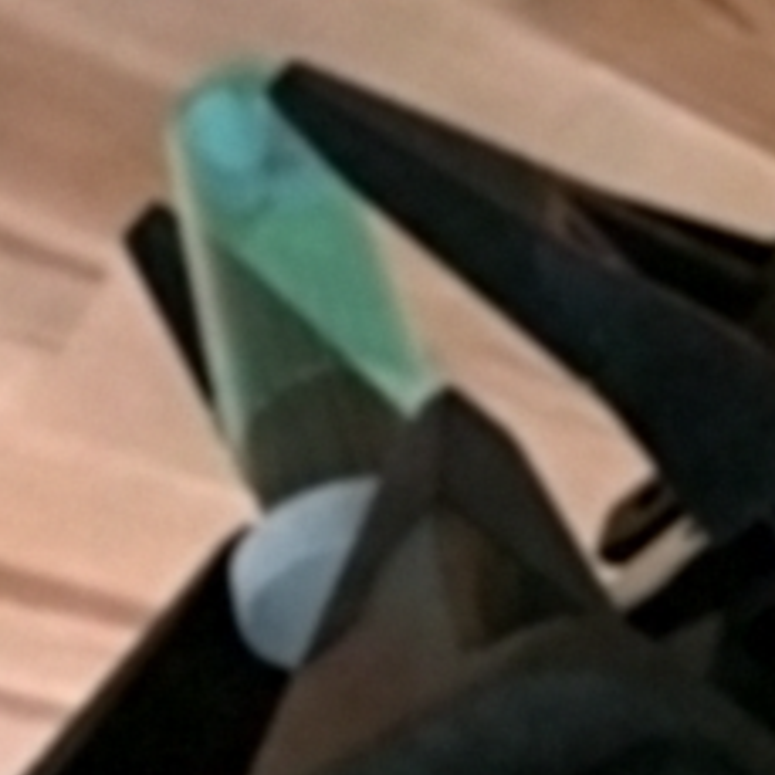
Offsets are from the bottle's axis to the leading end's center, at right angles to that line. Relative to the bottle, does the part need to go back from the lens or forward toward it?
Forward toward the lens, 2.5 mm.

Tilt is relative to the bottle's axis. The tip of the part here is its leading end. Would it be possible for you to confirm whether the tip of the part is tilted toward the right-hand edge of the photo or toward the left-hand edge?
It is tilted toward the right-hand edge.

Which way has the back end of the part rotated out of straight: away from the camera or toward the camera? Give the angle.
Away from the camera, 8°

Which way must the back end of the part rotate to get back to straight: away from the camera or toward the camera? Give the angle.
Toward the camera, 8°
